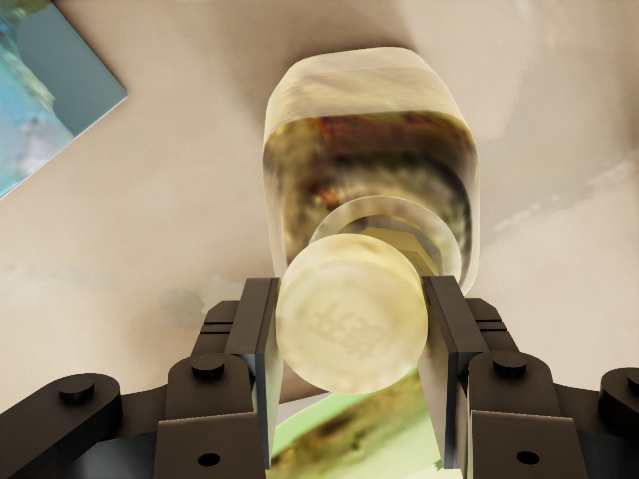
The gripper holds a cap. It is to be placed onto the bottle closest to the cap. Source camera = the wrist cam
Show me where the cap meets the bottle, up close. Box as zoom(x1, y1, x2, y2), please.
zoom(170, 170, 460, 460)
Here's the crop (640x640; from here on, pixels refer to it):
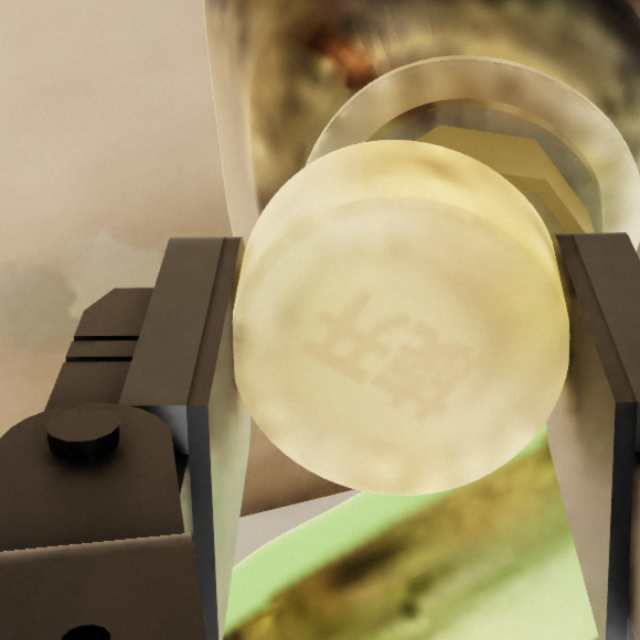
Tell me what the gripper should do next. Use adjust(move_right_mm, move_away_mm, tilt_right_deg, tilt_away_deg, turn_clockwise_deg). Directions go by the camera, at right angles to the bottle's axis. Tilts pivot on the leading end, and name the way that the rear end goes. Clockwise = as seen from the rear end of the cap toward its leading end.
adjust(7.1, 1.6, -2, 4, 0)
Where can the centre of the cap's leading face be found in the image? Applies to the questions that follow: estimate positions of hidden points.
(398, 284)
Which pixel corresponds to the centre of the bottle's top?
(473, 282)
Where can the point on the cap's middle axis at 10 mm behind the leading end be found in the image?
(404, 327)
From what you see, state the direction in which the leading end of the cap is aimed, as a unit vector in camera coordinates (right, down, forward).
[-0.01, -0.31, 0.95]
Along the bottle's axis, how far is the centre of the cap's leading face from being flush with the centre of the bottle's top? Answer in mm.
2.1 mm
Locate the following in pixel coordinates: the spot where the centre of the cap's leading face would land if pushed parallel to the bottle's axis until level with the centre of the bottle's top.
(397, 274)
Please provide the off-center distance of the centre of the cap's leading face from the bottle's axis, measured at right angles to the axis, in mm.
7.3 mm
